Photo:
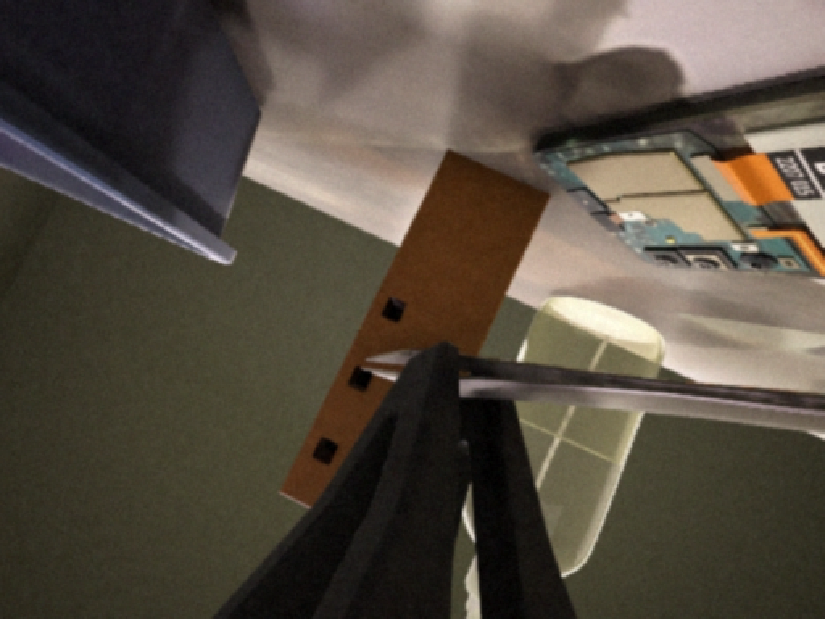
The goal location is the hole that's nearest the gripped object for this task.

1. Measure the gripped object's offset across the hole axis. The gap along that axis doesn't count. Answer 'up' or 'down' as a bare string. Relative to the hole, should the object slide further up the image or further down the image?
down
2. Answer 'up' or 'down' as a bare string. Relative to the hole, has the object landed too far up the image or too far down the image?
up
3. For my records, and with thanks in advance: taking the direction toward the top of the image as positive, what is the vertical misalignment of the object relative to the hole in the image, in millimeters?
+4.7 mm
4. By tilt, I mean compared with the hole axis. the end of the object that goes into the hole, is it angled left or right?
left
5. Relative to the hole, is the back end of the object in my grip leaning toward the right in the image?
Yes
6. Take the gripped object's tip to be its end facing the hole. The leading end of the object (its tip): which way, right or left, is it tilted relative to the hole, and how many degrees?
Left, 23°
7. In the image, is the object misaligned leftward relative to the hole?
No
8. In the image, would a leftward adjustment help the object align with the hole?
Yes
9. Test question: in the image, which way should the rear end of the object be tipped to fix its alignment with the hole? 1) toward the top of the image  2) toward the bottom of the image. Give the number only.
1
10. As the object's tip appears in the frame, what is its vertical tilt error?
Tip tilted up
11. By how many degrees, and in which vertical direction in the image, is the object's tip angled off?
3° up
